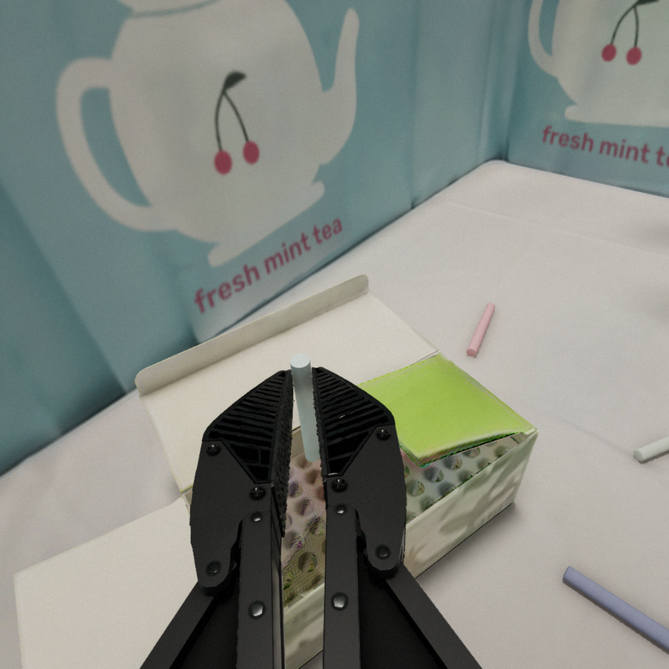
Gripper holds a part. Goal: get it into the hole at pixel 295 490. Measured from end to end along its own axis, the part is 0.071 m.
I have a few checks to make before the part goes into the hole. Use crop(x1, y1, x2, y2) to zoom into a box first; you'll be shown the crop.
crop(280, 410, 380, 510)
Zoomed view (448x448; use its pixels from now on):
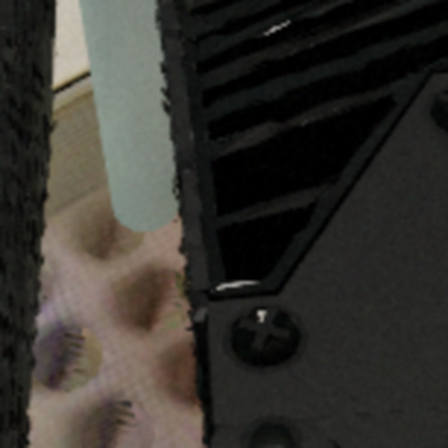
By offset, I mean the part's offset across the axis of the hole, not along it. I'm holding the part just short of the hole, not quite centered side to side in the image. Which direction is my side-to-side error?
Rightward.
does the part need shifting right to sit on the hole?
no
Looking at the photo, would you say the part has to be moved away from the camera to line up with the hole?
No
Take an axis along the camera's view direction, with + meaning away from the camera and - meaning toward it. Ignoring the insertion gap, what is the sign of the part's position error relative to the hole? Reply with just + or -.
+
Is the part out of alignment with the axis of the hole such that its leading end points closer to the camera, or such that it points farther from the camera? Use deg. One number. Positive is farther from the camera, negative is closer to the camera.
+1
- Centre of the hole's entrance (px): (67, 358)
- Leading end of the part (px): (146, 204)
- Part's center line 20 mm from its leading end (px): (132, 101)
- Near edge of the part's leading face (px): (153, 233)
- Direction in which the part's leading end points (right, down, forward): [0.05, 0.75, 0.66]
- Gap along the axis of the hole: 22.4 mm
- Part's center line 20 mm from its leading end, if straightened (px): (127, 100)
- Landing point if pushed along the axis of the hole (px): (165, 308)
